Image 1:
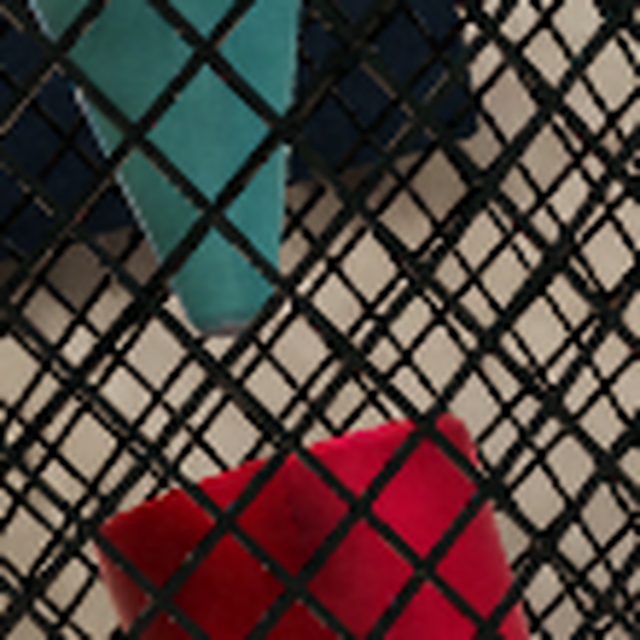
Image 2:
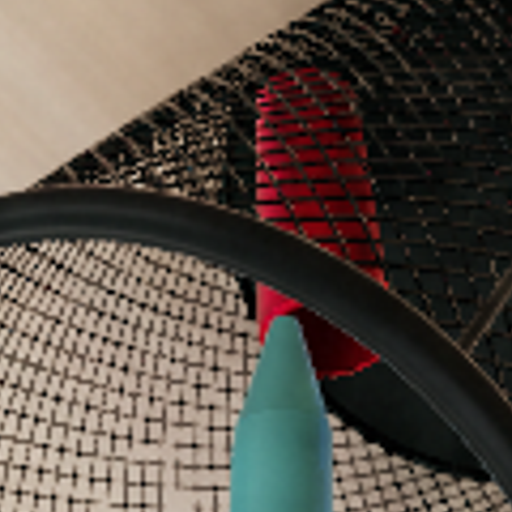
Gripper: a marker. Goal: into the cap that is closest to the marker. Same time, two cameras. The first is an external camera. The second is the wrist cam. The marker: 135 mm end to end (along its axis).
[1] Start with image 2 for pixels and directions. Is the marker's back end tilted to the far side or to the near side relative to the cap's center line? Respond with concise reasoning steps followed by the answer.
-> If it were straight, the marker would be seen about 50° from end-on
It's seen about 58° from end-on
Its back end leans 58 - 50 = 8° to the far side, so its leading end points to the near side
=> Far side
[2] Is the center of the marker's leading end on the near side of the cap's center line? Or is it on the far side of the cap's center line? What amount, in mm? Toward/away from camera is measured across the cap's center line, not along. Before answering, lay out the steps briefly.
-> Image 2: leading end at x=284, y=320, cap at x=326, y=338
Image 1: leading end at x=236, y=331, cap at x=277, y=472
Let g be the gap along the axis, d the offset away from image 2's camera, and s the offset to the right in image 2
s ≈ -4.7 mm
In image 2 it looks -2.5 mm out along the axis: 0.78 g + 0.63 d + 0.01 s = -2.5
In image 1 it looks 5.8 mm out along the axis: 1.0 g - 0.09 d - 0.04 s = 5.8
Solving: g = 4.7 mm, d = -9.8 mm
=> 9.8 mm to the near side
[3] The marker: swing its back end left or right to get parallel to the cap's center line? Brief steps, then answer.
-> Leading end at x=284, y=320
20 mm back along its center line: x=282, y=473
If it were straight, that would be at x=293, y=460
The difference has a component of 13.0 px left
At about 9.18 px/mm, that's 13.0 / 9.18 = 1.4 mm
Its back end leans asin(1.4 / 20) = 4° that way, so its leading end points right
=> Right
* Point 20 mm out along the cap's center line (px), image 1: x=133, y=32
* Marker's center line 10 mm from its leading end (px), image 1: x=189, y=92
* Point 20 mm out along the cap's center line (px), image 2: x=337, y=471
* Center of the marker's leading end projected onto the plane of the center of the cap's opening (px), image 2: x=282, y=289
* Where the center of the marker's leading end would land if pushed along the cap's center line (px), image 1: x=273, y=446
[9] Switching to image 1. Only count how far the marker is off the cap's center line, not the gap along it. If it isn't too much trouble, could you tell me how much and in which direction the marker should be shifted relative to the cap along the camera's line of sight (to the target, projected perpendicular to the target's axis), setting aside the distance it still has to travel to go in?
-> 10.9 mm away from the camera
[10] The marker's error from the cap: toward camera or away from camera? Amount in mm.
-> Toward camera, 10.9 mm.
